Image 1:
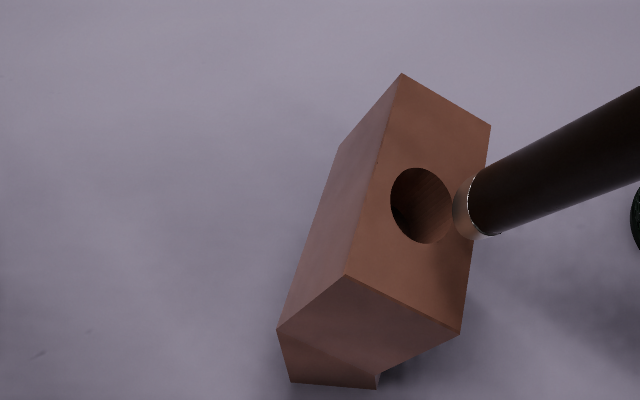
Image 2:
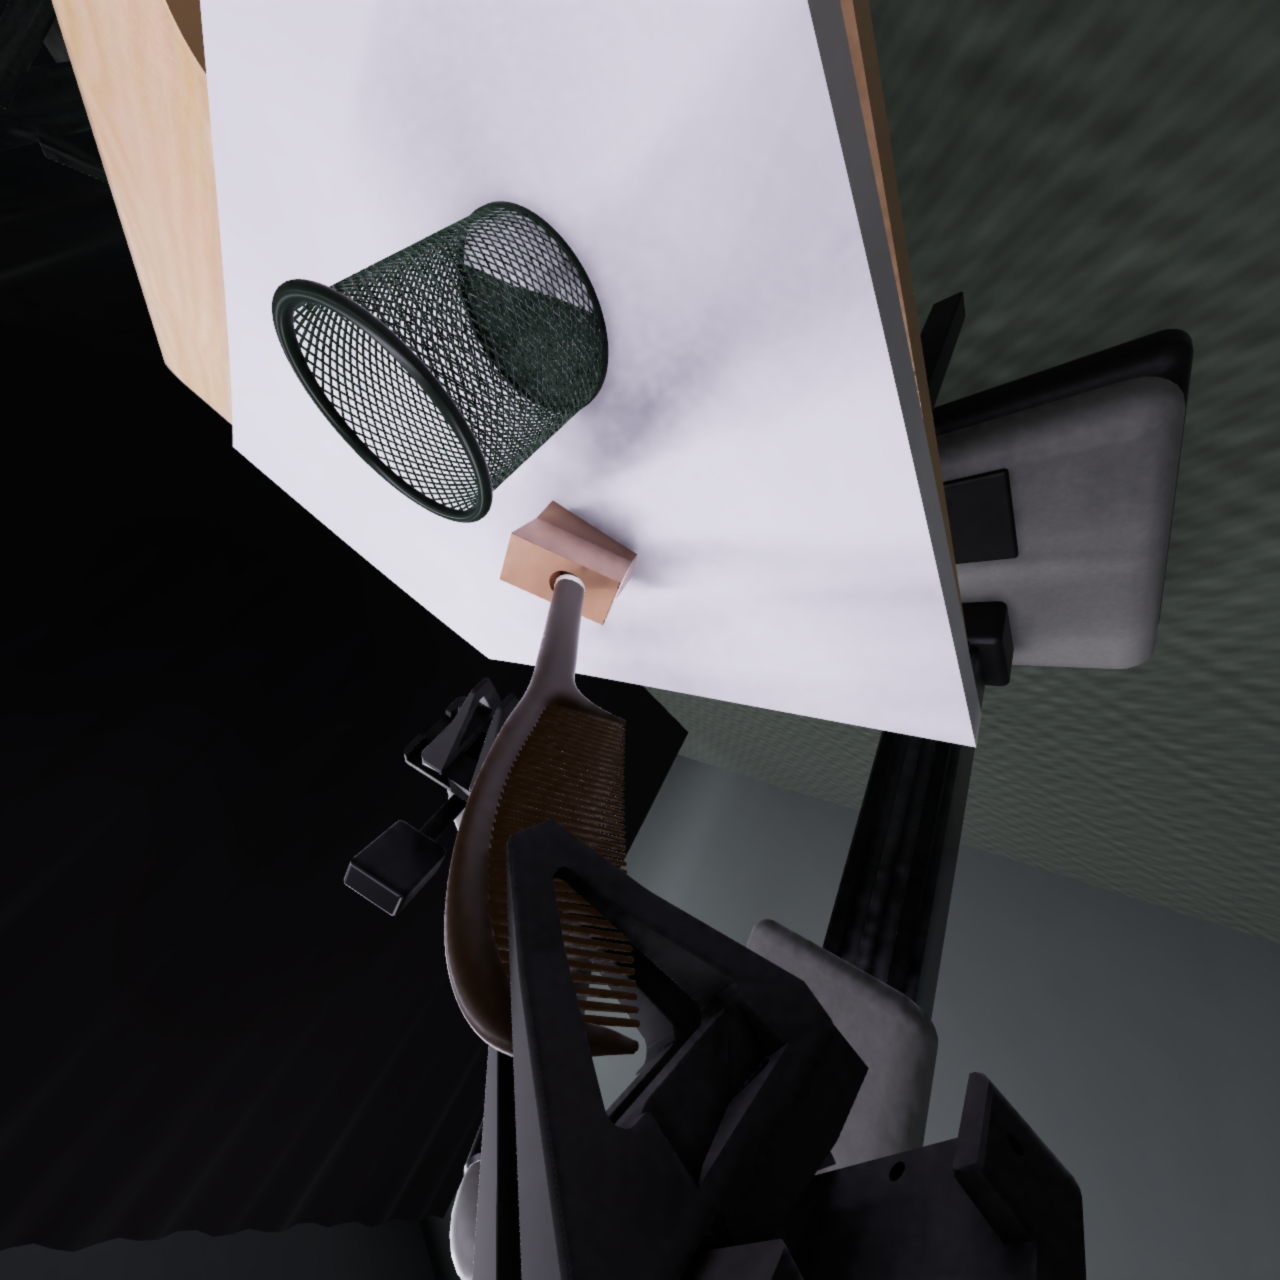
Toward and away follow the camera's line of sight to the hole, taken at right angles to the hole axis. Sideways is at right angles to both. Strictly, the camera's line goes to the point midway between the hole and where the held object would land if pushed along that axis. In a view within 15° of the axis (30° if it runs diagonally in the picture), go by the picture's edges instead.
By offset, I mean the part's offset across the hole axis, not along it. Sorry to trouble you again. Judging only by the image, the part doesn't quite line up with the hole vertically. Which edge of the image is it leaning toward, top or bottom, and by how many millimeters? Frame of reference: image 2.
Top, 6.6 mm
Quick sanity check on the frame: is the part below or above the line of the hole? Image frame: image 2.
Above
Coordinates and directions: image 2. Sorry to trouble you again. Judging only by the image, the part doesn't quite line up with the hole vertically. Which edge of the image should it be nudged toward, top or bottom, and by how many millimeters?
Bottom, 6.6 mm
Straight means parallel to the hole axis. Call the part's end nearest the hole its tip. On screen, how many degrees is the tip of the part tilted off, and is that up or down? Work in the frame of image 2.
5°, up
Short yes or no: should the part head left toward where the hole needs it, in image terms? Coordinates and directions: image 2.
Yes
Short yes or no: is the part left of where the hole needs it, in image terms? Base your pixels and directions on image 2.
No
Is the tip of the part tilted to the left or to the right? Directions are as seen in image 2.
The tip is tilted to the left.
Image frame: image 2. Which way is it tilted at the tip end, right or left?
left
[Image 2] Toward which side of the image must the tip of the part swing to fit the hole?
Right
